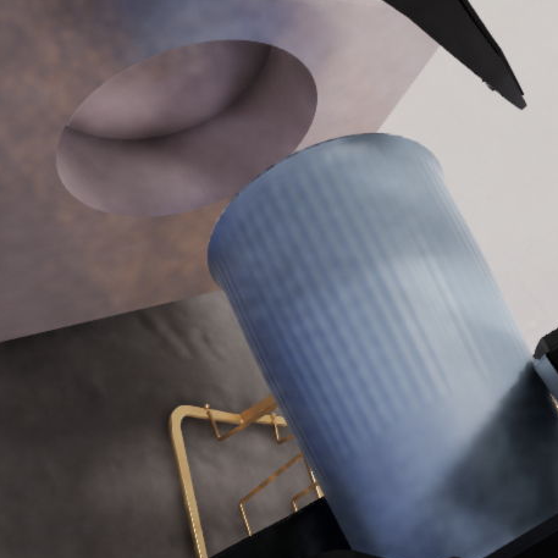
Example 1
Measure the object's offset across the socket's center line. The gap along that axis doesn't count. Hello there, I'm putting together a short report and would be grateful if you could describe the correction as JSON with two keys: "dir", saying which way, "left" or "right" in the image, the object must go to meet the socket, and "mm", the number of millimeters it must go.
{"dir": "left", "mm": 25.7}
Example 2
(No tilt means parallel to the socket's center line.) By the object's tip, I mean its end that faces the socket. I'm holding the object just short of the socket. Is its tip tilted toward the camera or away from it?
Away from the camera.
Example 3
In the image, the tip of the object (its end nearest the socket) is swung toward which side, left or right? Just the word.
right
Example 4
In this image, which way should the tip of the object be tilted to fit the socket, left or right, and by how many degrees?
Left, 3 degrees
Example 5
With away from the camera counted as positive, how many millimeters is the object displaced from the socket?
19.1 mm
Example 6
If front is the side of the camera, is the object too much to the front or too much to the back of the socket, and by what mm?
Too much to the back, 19.1 mm.
